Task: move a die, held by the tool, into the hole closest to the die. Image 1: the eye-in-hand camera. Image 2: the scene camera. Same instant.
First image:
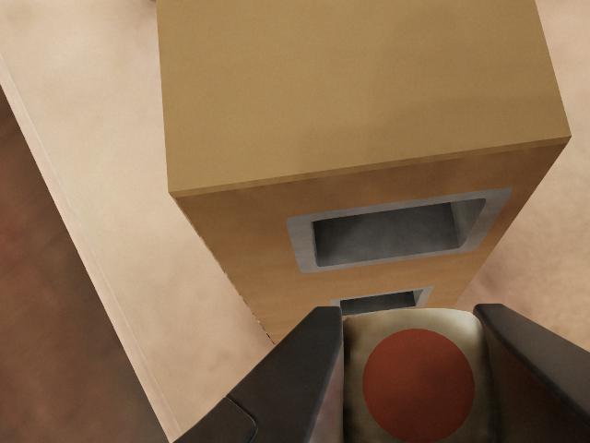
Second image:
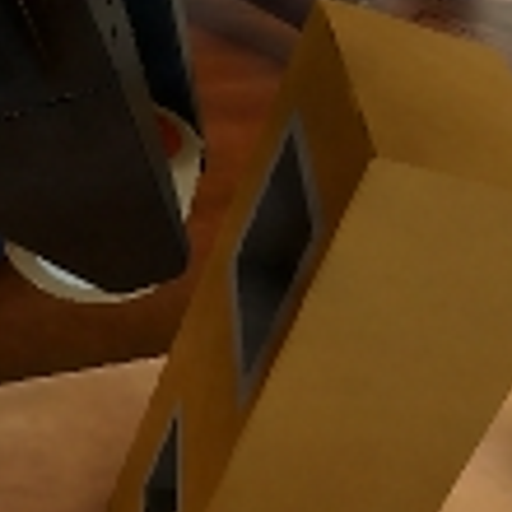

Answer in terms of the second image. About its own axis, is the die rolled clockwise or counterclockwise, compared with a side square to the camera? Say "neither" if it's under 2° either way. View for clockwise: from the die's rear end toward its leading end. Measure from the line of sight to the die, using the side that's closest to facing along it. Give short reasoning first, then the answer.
Across its leading end, its midline runs from [162, 270] to [204, 151]
Square to the camera, that would run from [160, 287] to [203, 140]
So it's rolled about 35° clockwise
=> Clockwise

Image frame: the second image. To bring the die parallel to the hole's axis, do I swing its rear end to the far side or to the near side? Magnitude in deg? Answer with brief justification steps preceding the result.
If it were straight, the die would be seen about 80° from end-on
It's seen about 85° from end-on
Its rear end leans 85 - 80 = 5° to the far side, so its leading end points to the near side
=> Near side, 5°

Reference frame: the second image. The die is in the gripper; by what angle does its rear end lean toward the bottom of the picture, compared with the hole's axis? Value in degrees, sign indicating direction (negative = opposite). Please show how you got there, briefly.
Leading end at [182, 212]
10 mm back along its center line: [111, 195]
If it were straight, that would be at [111, 197]
The difference has a component of 2.3 px toward the top of the picture
At about 7.41 px/mm, that's 2.3 / 7.41 = 0.3 mm
Its rear end leans asin(0.3 / 10) = 2° that way, so its leading end points toward the bottom of the picture
=> -2

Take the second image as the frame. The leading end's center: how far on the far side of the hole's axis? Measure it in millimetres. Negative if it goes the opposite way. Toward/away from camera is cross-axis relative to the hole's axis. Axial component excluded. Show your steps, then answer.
The second image: leading end at [182, 212], hole at [269, 248]
The first image: leading end at [406, 318], hole at [393, 236]
Let g be the gap along the axis, d the offset away from the second image's camera, and s the offset downward in the second image
s ≈ -2.5 mm
In the second image it looks 13.2 mm out along the axis: 0.96 g + 0.28 d = 13.2
In the first image it looks -0.2 mm across the axis (right is positive): -0.87 d + 0.49 s = -0.2
Solving: g = 14.1 mm, d = -1.2 mm
=> -1.2

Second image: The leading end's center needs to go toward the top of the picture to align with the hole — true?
No

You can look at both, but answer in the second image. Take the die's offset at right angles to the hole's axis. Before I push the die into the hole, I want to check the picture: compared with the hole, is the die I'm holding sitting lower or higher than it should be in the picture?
higher

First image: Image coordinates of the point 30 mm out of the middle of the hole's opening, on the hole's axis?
[425, 426]

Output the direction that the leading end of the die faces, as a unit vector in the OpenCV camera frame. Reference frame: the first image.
[-0.03, -0.96, 0.29]

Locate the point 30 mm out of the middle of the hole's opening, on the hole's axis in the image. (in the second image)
[61, 206]

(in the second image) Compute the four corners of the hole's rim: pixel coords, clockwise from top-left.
[291, 127], [313, 232], [245, 382], [235, 260]

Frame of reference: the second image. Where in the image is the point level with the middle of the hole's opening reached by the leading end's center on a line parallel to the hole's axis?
[275, 231]

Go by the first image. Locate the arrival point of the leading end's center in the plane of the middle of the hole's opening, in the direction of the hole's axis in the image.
[391, 231]
